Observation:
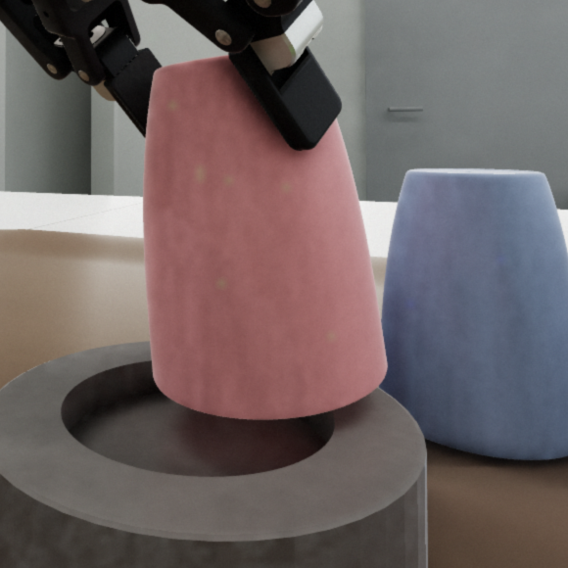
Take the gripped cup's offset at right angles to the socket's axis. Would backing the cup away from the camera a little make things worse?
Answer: Yes
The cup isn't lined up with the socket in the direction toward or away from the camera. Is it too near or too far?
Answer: Too far
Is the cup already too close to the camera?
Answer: No
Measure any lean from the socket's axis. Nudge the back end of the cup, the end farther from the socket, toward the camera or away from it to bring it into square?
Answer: Away from it
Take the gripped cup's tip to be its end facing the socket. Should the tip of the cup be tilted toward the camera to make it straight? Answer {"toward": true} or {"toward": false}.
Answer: {"toward": true}
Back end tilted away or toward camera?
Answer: toward
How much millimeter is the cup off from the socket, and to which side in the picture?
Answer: 23 mm to the right
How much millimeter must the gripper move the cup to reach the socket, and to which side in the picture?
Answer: 23 mm to the left
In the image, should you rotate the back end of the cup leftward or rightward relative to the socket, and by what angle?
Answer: Rightward, 6°
